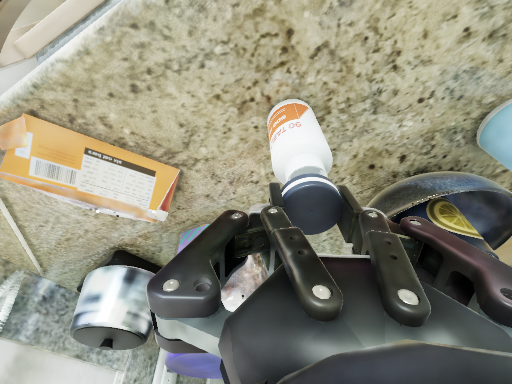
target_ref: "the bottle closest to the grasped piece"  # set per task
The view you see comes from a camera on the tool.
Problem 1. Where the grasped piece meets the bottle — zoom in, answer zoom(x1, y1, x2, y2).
zoom(230, 110, 380, 260)
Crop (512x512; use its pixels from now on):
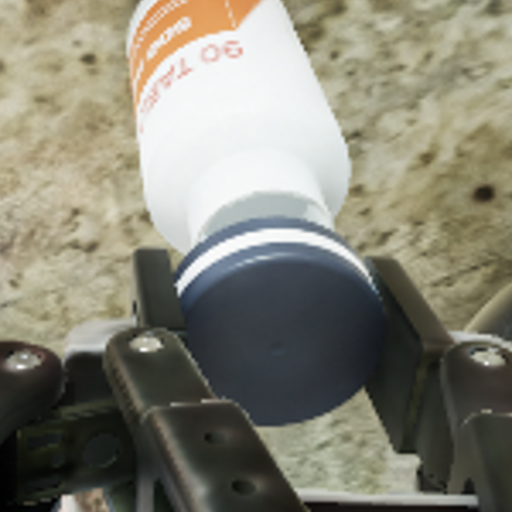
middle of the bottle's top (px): (263, 245)
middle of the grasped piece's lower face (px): (266, 304)
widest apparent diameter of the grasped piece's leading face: 207 px
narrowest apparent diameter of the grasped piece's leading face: 166 px
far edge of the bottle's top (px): (276, 293)
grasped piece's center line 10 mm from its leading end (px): (273, 334)
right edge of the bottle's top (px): (333, 227)
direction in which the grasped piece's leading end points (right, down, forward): [0.03, -0.54, 0.84]
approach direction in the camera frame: [-0.03, -0.67, 0.74]
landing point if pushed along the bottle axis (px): (242, 215)

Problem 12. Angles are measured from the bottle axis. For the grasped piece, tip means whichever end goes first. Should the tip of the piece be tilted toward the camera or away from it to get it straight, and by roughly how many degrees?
Toward the camera, 10°

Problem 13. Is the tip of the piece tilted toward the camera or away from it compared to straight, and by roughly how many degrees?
Away from the camera, 10°

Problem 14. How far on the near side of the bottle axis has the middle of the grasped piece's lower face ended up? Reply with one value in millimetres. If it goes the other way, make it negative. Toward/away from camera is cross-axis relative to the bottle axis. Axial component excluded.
10

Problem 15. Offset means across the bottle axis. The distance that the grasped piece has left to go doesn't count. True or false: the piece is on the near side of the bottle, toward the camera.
True
